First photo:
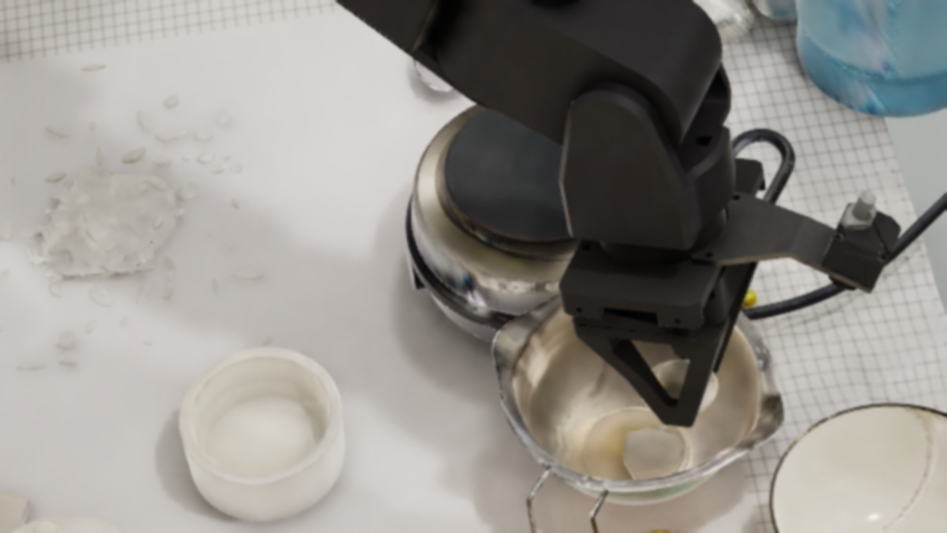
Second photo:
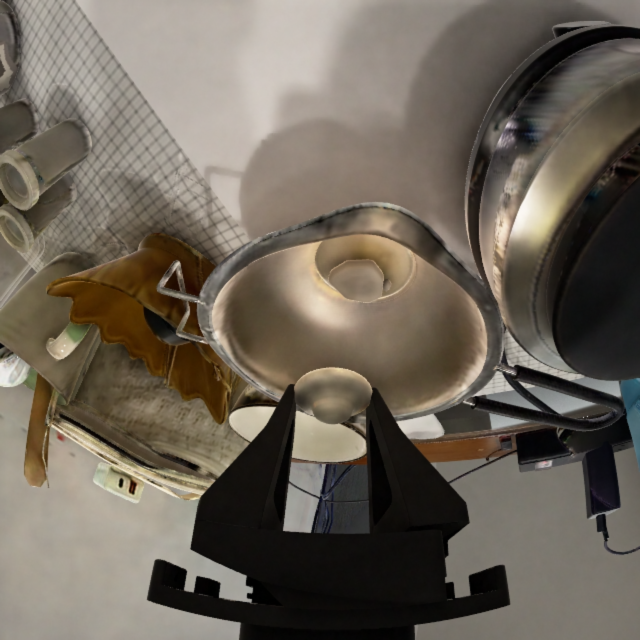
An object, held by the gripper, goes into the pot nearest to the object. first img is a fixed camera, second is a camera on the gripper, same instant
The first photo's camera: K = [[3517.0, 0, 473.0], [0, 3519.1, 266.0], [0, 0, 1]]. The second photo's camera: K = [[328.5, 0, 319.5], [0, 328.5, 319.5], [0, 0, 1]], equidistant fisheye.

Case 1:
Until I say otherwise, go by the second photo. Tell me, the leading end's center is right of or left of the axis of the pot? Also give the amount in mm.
left, 4 mm

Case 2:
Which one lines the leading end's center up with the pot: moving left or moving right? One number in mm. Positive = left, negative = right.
-4

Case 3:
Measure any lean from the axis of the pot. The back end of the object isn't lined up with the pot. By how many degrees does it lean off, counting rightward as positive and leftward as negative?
+8°

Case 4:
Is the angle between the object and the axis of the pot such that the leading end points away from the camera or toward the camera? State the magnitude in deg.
away, 8°

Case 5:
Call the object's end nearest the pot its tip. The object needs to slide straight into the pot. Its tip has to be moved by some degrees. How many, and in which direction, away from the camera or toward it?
8 degrees, toward the camera.

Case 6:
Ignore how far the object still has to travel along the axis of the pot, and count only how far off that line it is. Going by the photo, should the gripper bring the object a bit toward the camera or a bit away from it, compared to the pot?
A bit toward the camera, 22 mm.
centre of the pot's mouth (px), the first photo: (636, 379)
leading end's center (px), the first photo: (679, 394)
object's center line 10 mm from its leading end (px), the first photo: (677, 378)
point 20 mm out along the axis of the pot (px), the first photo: (635, 353)
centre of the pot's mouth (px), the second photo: (348, 357)
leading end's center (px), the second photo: (332, 389)
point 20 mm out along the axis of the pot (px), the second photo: (341, 400)
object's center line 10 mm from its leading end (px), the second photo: (332, 407)
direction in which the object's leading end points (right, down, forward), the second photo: [0.04, -0.68, 0.74]
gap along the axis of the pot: 4 mm
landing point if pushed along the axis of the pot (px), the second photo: (334, 381)
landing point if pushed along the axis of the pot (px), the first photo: (679, 399)
